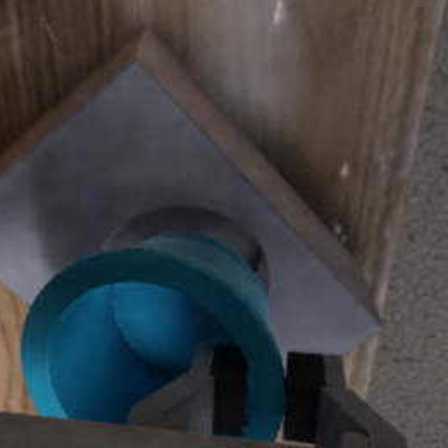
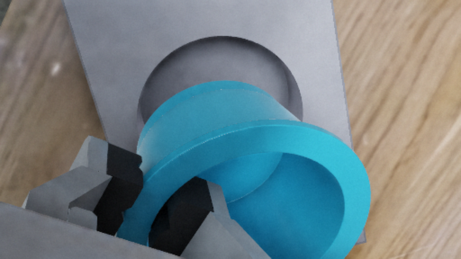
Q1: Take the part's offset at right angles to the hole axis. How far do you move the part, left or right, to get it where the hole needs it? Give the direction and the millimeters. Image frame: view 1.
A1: 2 mm left
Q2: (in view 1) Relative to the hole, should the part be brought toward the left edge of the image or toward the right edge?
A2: It should be brought toward the left edge.
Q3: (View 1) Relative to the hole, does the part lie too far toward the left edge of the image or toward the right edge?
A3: It lies too far toward the right edge.
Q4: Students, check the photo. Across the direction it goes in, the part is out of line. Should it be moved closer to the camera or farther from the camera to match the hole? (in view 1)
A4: Farther
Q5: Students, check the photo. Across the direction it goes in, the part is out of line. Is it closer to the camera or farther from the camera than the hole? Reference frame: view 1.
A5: Closer
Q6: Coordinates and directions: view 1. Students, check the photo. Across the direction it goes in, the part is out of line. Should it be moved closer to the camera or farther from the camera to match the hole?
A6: Farther
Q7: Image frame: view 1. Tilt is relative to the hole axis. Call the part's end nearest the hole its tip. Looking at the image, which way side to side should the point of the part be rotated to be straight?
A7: Left
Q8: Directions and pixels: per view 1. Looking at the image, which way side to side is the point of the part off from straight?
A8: Right
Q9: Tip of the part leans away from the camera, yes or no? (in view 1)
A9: Yes
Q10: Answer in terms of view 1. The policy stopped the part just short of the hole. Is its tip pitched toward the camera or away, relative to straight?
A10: Its tip is pitched away from the camera.
